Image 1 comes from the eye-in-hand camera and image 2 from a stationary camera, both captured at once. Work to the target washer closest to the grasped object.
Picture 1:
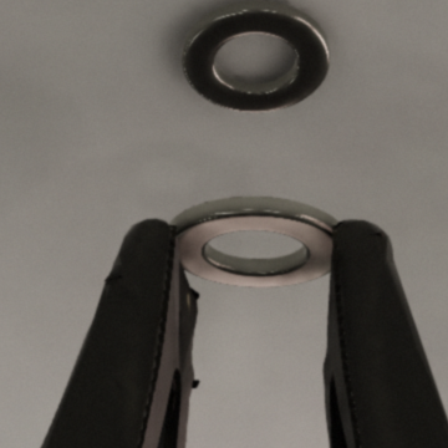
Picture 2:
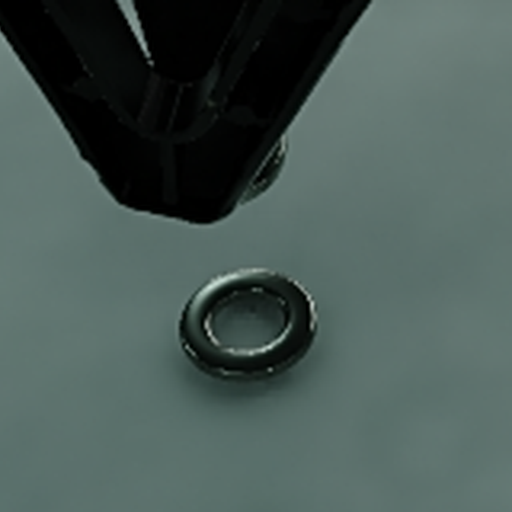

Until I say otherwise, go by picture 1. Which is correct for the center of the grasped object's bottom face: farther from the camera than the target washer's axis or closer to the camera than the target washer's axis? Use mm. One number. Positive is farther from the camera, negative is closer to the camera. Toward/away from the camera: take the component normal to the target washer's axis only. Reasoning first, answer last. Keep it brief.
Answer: Picture 1: leading end at x=255, y=237, target washer at x=255, y=65
Picture 2: leading end at x=203, y=148, target washer at x=247, y=319
Let g be the gap along the axis, d the offset away from picture 1's camera, and s the offset to the right in picture 1
s ≈ -0.3 mm
In picture 1 it looks 18.7 mm out along the axis: 0.72 g + 0.7 d = 18.7
In picture 2 it looks -2.6 mm across the axis (right is positive): 0.95 d + 0.33 s = -2.6
Solving: g = 28.5 mm, d = -2.6 mm
So: -2.6
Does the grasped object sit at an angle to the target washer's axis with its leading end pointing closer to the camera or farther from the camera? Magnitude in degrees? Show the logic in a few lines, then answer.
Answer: Leading end at x=255, y=237
10 mm back along its center line: x=254, y=325
If it were straight, that would be at x=256, y=319
The difference has a component of 7.1 px farther from the camera
At about 4.81 px/mm, that's 7.1 / 4.81 = 1.5 mm
Its rear end leans asin(1.5 / 10) = 9° that way, so its leading end points closer to the camera
So: 9° closer
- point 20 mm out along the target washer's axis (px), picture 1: x=257, y=187
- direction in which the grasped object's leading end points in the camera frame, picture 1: [0.05, -0.84, 0.54]
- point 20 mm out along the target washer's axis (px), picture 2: x=233, y=207
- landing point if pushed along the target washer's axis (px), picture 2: x=228, y=318
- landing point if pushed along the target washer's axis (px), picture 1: x=253, y=51
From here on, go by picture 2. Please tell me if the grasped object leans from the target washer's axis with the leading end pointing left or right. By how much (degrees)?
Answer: 7° left
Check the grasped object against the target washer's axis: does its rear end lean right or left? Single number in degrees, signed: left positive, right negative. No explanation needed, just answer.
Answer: -7
